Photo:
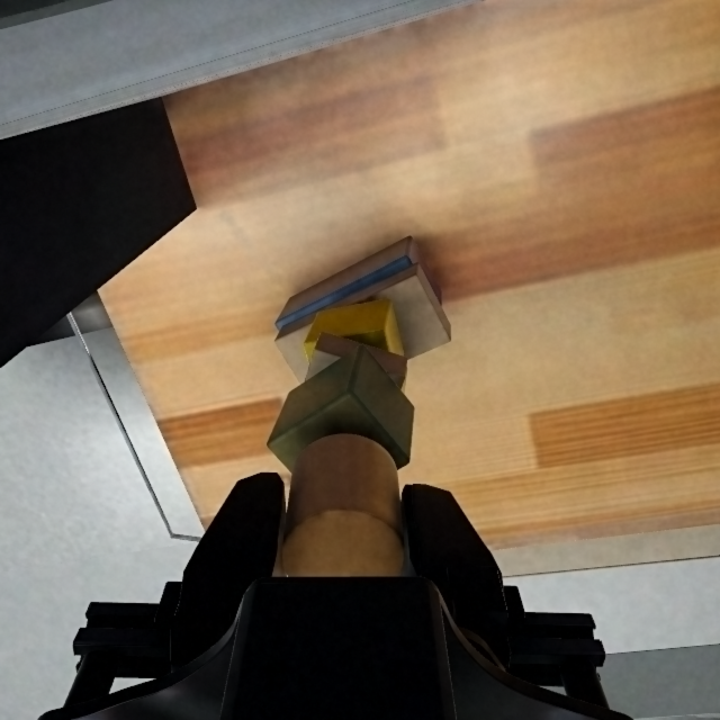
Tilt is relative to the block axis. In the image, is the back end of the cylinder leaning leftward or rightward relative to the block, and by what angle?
Rightward, 7.0°

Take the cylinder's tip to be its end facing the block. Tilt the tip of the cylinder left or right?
Right

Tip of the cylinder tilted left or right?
Left

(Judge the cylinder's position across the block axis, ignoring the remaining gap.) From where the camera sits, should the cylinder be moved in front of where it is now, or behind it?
in front

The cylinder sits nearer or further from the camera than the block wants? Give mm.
Further, 1.6 mm.

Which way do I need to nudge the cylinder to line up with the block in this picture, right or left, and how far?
Left, 3.4 mm
